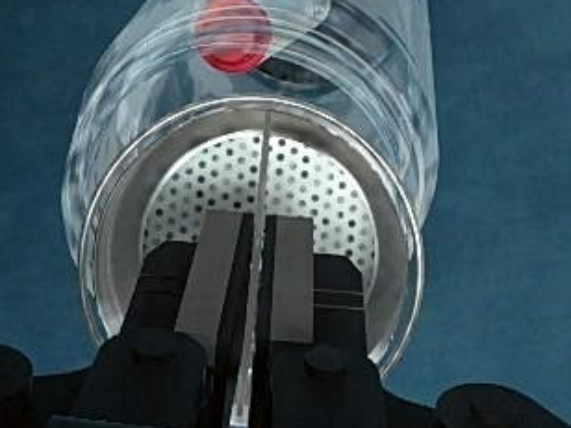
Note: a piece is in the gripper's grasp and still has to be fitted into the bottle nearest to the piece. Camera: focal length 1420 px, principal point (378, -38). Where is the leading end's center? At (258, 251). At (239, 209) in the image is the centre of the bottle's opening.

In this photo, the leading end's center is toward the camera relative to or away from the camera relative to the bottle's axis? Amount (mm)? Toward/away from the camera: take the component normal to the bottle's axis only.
0.4 mm away
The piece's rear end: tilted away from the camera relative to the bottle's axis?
no
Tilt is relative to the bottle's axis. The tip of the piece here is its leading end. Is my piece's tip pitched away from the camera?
Yes.
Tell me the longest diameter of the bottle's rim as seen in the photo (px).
325
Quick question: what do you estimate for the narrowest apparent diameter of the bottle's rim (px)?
303
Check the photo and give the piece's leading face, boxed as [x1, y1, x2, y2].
[117, 110, 399, 393]
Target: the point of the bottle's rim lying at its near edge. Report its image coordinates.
(282, 58)
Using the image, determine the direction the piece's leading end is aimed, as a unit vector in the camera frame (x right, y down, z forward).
[0.01, 0.03, 1.00]
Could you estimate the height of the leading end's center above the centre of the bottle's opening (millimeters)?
13.7
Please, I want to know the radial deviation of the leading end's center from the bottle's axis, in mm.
4.9
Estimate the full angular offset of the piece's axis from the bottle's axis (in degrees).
13
